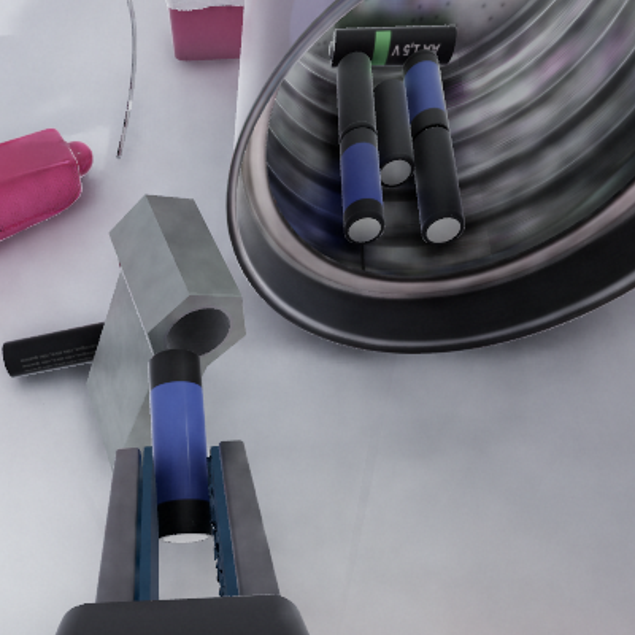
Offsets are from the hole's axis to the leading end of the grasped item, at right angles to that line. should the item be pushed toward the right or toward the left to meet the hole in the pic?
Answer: toward the right
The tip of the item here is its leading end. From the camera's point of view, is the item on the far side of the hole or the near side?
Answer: The far side
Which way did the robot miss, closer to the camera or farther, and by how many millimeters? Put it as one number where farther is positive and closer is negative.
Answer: +2 mm
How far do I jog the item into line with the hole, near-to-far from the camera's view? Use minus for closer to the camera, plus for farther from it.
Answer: -2 mm
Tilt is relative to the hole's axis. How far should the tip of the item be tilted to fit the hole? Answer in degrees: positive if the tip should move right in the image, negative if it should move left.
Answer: -17°
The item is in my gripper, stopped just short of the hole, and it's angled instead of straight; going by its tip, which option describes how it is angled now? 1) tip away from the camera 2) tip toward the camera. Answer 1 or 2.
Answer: 2
